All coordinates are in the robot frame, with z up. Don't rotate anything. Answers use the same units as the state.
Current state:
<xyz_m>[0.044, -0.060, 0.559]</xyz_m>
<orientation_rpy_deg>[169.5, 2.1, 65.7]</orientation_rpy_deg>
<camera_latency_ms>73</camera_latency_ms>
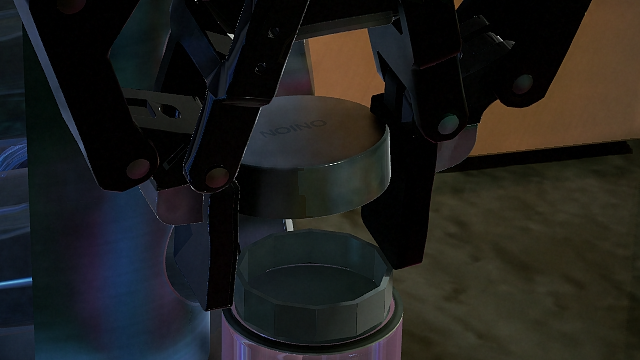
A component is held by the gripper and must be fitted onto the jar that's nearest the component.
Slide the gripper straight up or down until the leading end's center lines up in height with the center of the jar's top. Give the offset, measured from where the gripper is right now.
[0.000, 0.000, -0.023]

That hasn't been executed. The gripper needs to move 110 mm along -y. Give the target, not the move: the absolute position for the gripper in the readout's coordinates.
[0.044, -0.170, 0.559]
